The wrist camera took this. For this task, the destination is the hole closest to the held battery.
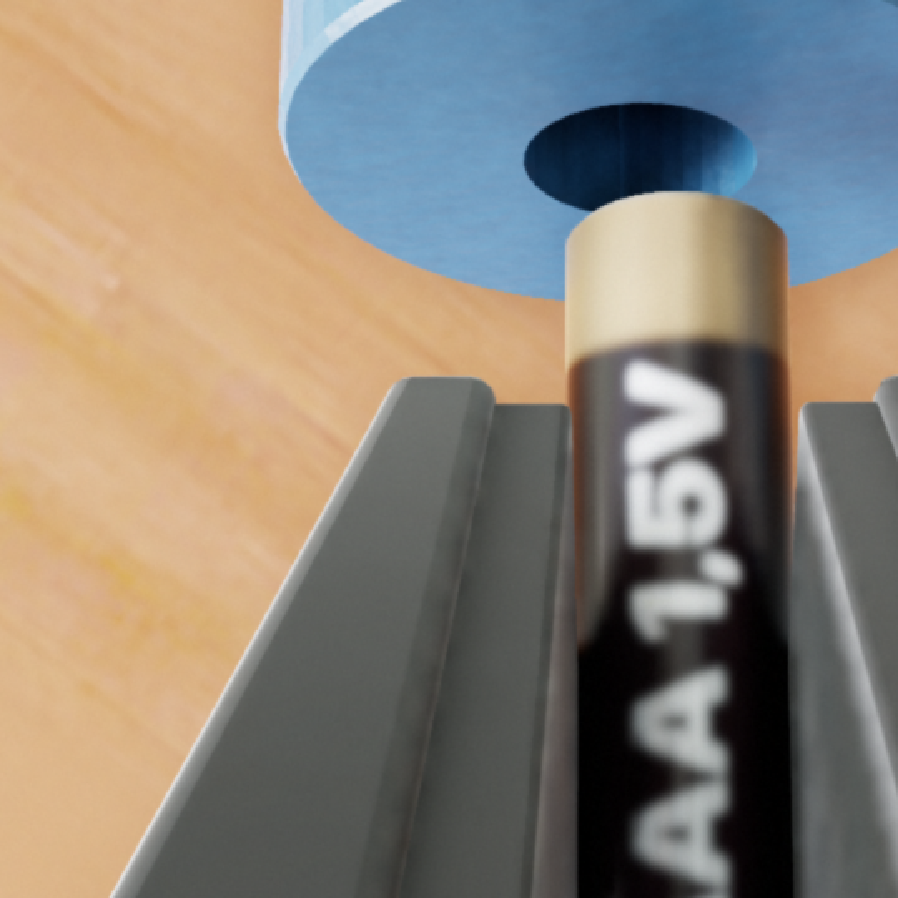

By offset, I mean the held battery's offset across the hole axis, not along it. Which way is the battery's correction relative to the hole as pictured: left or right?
Left
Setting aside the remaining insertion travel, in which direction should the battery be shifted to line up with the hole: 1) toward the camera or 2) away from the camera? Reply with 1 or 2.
2
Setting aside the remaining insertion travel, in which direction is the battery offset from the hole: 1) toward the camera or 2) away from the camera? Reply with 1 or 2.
1
